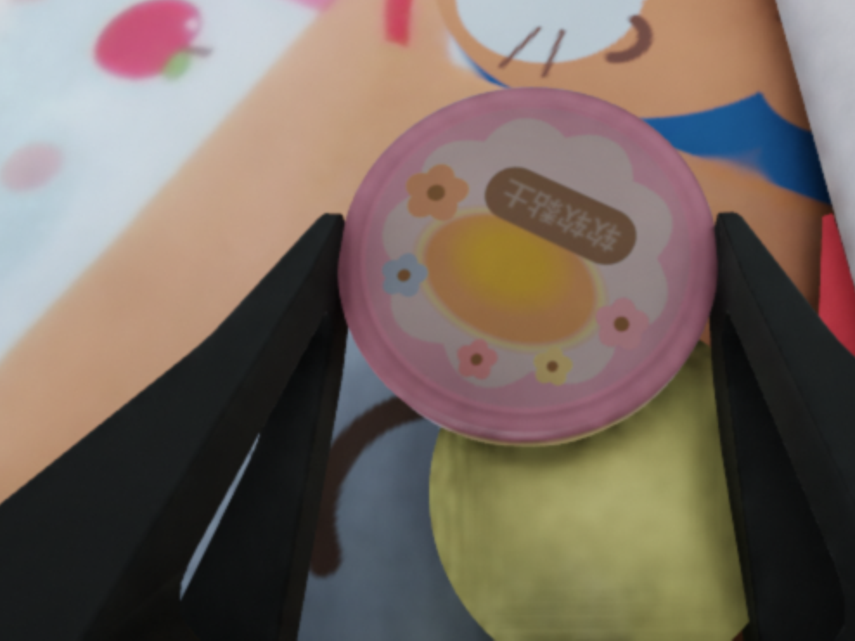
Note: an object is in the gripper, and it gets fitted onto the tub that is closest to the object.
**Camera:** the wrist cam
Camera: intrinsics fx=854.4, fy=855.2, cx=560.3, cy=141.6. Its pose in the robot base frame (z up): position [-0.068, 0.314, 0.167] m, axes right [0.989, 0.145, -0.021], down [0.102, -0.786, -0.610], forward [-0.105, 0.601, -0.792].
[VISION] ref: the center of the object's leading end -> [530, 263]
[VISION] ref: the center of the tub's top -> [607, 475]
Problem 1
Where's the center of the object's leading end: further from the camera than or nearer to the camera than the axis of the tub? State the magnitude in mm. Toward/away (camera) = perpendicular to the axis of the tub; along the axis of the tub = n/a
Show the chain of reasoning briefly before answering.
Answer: Bottom at [530, 263], tub at [607, 475]
Gap along the axis ≈ 7.4 mm
Pushed straight on, it lands at [532, 285]
Its miss has a component of 191.5 px further from the camera
Scale that way ≈ 6.14 px/mm
Offset = 191.5 / 6.14 = 31.2 mm
Answer: Further, 31.2 mm
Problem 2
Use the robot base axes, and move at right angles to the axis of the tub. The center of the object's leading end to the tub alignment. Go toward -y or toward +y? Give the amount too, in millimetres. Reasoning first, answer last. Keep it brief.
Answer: Move to the right ≈ 10.7 mm, along [0.98, 0.17, 0.00]
Move further from the camera ≈ -31.2 mm, along [-0.17, 0.98, 0.00]
y: 10.7 × 0.17 + -31.2 × 0.98 = -28.8 mm
Answer: -y, 28.8 mm
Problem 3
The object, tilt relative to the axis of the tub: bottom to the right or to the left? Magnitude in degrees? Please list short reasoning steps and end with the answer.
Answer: Bottom at [530, 263]
10 mm back along its center line: [527, 237]
If it were straight, that would be at [526, 230]
The difference has a component of 0.5 px to the right
At about 6.64 px/mm, that's 0.5 / 6.64 = 0.1 mm
Its upper end leans asin(0.1 / 10) = 1° that way, so its bottom points to the left
Answer: Left, 1°
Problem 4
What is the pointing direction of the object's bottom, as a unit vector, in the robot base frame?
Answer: [-0.03, 0.11, -0.99]
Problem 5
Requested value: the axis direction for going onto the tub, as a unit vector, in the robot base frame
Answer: [0.00, 0.00, -1.00]
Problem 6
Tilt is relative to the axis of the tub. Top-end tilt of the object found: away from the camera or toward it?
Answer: The top end is tilted 7° toward the camera.
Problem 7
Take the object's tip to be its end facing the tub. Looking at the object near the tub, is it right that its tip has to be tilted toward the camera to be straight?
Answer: Yes
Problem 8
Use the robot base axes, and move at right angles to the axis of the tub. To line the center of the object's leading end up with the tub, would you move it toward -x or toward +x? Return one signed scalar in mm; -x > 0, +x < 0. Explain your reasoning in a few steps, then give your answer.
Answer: Move to the right ≈ 10.7 mm, along [0.98, 0.17, 0.00]
Move further from the camera ≈ -31.2 mm, along [-0.17, 0.98, 0.00]
x: 10.7 × 0.98 + -31.2 × -0.17 = 15.8 mm
Answer: -15.8
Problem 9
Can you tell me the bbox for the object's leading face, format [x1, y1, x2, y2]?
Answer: [352, 114, 708, 447]
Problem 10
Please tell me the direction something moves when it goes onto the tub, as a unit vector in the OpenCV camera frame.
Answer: [0.02, 0.61, 0.79]
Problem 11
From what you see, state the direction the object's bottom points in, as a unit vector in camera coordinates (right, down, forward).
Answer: [0.01, 0.51, 0.86]
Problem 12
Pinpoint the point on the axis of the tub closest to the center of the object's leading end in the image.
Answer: [609, 458]
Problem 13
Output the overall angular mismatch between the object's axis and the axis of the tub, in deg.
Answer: 7°
